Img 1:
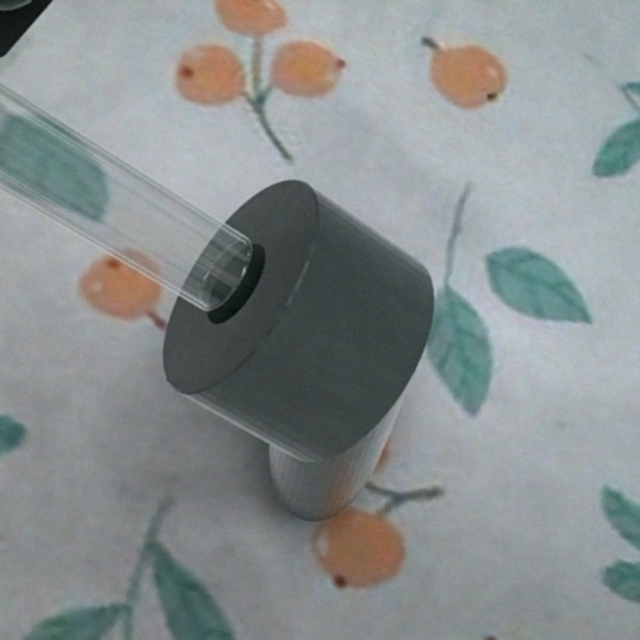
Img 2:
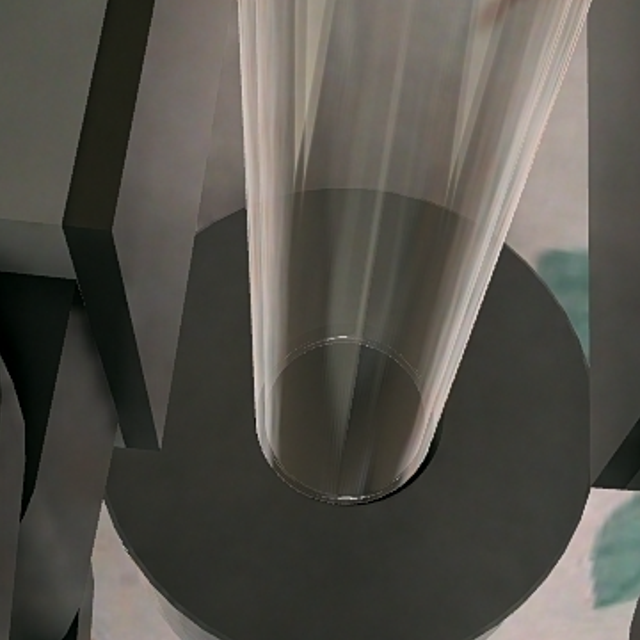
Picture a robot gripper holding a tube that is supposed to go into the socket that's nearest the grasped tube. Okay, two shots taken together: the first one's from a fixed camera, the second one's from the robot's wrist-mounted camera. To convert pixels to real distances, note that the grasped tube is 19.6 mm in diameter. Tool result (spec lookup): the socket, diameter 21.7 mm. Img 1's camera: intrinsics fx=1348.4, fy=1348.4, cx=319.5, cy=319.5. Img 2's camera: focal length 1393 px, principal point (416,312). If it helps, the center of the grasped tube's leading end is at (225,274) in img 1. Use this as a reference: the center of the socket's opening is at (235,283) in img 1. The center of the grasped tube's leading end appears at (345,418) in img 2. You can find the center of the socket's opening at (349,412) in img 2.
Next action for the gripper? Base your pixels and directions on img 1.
Shift the tube 0.0020 m away from the camera. Then push it straight in.
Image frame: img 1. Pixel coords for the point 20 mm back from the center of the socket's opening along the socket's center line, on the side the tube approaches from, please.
(167,241)
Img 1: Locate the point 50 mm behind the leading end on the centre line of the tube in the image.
(42,162)
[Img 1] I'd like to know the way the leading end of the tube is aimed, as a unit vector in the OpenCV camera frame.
[0.76, 0.47, 0.46]
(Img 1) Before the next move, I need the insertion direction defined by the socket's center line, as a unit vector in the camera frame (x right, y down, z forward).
[0.75, 0.47, 0.47]
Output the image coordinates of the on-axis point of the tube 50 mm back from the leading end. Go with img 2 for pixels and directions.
(375,225)
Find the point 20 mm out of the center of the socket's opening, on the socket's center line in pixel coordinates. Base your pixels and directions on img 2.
(359,354)
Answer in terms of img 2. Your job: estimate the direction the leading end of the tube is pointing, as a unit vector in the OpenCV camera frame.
[-0.09, 0.37, 0.92]
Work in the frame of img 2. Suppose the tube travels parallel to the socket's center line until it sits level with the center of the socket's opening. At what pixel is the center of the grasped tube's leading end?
(343,429)
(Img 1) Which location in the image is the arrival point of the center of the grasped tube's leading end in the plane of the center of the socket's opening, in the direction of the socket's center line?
(240,283)
